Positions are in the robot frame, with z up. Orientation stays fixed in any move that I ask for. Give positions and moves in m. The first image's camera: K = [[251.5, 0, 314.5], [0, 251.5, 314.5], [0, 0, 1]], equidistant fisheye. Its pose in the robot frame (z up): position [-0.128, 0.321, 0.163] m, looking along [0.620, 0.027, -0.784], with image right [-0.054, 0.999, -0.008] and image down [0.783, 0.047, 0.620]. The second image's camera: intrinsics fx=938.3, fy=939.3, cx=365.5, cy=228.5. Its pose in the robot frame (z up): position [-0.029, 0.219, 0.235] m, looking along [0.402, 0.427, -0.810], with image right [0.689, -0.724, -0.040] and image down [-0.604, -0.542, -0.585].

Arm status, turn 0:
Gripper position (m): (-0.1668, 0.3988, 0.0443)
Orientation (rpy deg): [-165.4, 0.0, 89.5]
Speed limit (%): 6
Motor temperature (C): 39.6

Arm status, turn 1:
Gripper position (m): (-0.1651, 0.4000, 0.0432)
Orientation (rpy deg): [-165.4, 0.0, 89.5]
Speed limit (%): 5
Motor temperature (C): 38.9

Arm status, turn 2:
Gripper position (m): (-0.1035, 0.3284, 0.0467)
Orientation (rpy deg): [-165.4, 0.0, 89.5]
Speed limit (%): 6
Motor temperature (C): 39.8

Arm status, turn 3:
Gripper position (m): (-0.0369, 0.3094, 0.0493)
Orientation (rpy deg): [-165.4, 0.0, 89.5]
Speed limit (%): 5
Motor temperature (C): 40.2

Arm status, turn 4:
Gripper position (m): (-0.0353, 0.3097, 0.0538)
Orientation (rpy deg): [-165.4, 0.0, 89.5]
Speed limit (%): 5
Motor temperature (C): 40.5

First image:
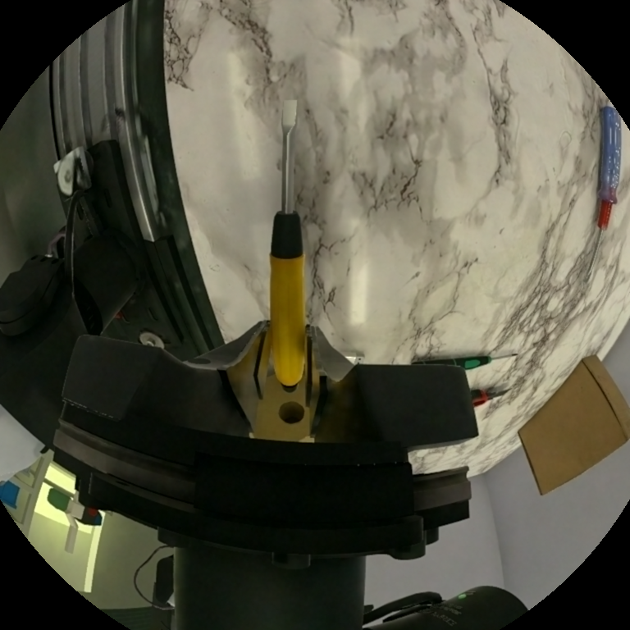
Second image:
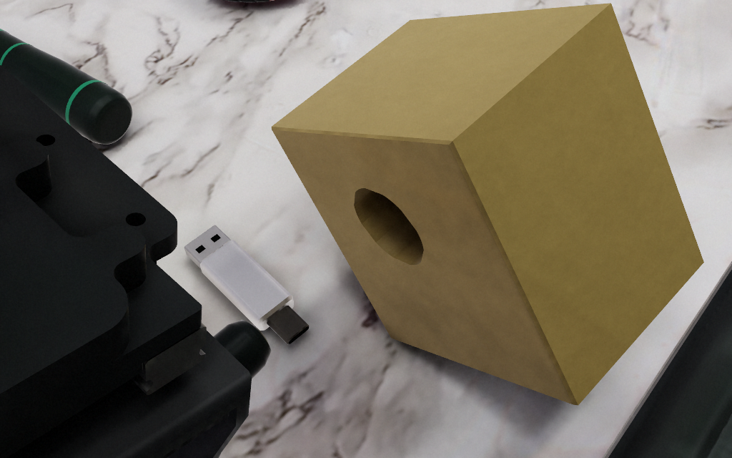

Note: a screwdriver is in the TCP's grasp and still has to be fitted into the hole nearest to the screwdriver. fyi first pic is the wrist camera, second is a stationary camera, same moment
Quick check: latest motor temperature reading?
40.5 C
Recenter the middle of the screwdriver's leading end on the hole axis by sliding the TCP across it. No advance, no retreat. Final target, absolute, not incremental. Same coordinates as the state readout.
(-0.0353, 0.3100, 0.0504)
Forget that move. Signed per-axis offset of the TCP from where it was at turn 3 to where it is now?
(0.0016, 0.0003, 0.0045)
